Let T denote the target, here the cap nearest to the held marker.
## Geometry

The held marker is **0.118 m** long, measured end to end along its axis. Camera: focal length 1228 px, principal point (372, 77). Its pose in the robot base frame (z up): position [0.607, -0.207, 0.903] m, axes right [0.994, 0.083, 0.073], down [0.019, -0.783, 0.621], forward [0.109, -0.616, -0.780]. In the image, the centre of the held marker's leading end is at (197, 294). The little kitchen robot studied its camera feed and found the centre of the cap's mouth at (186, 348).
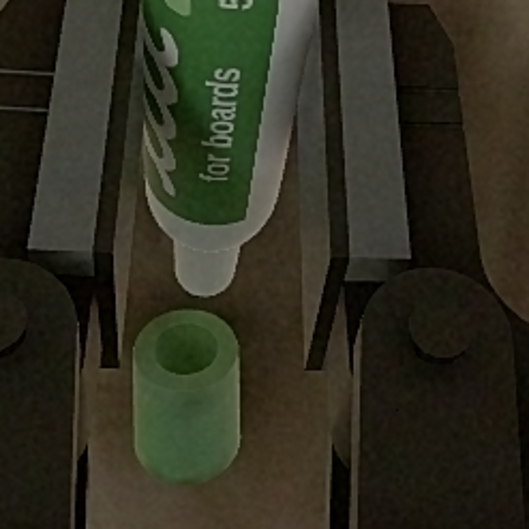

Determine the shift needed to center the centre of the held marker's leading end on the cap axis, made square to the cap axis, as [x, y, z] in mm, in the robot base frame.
[-1.9, 0.0, -3.4]
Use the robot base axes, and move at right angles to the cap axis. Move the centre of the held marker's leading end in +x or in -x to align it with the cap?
-x
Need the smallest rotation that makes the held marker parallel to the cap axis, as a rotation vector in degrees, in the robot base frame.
[-16, 0, 3]
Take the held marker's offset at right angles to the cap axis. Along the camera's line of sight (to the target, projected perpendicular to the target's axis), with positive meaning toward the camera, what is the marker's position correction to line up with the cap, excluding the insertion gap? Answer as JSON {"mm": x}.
{"mm": -3}
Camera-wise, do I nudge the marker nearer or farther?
farther
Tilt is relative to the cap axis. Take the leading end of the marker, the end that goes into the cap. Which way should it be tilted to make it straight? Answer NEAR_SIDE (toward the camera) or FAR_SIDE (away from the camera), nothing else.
NEAR_SIDE
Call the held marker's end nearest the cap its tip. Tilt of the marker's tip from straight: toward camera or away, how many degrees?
Away, 16.4°
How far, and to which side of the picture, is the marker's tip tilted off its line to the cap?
2.1° to the left
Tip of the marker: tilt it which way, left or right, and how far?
2.1° to the right
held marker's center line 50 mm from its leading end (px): (213, 96)
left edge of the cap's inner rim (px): (153, 350)
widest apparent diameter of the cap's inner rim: 65 px
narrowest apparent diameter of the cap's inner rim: 50 px
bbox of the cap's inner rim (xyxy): [153, 324, 218, 374]
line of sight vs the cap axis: 38.9°
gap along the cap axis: 16 mm
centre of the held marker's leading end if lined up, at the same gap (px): (184, 276)
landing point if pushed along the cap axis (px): (197, 366)
